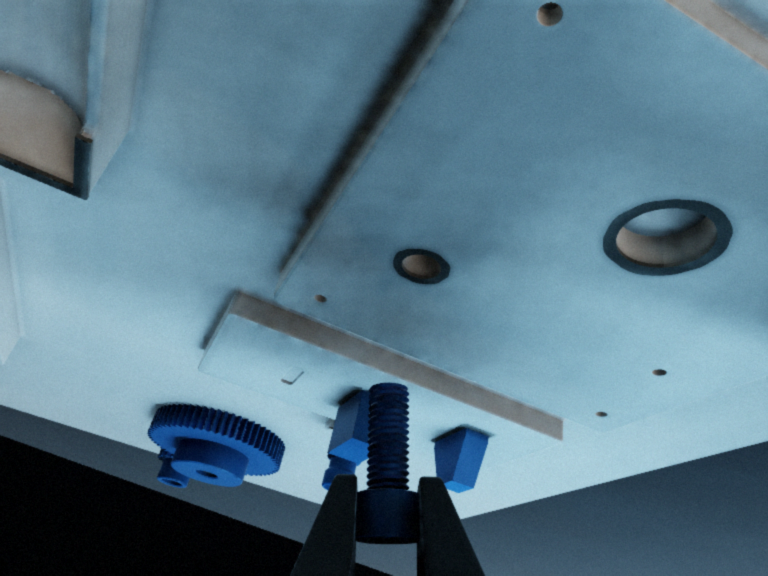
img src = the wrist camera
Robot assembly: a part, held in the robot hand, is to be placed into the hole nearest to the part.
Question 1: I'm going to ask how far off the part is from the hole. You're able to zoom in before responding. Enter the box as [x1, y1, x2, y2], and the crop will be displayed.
[140, 110, 600, 570]
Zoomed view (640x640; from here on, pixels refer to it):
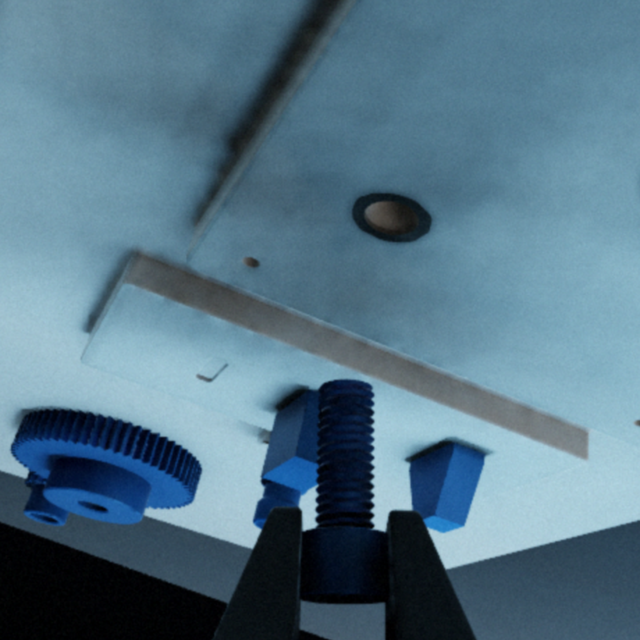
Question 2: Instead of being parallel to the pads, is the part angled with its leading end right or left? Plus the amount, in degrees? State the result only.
0°
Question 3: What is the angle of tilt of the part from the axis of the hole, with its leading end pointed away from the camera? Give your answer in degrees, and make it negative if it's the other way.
-5
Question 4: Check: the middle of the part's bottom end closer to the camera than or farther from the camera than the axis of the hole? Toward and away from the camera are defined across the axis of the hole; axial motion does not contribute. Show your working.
Leading end at (346, 388), hole at (391, 218)
Gap along the axis ≈ 29.2 mm
Pushed straight in, it lands at (378, 224)
Its miss has a component of 8.0 px farther from the camera
Scale that way ≈ 3.65 px/mm
Offset = 8.0 / 3.65 = 2.2 mm
So: farther
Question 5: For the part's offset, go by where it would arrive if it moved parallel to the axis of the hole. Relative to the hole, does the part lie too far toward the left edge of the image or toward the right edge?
It lies too far toward the left edge.
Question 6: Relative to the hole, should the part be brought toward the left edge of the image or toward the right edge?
It should be brought toward the right edge.
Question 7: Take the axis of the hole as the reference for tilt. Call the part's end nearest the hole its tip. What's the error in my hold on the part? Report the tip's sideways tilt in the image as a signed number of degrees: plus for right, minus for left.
-10°
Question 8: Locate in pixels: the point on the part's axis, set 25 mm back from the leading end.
(344, 575)
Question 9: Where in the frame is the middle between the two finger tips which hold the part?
(353, 516)
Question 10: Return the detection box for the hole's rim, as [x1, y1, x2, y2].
[364, 201, 418, 234]
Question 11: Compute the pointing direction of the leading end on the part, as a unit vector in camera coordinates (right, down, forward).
[0.02, -0.88, 0.47]
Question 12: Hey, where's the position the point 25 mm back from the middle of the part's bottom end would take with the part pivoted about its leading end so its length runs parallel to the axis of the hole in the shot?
(310, 568)
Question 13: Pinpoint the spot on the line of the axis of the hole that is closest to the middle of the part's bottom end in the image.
(360, 384)
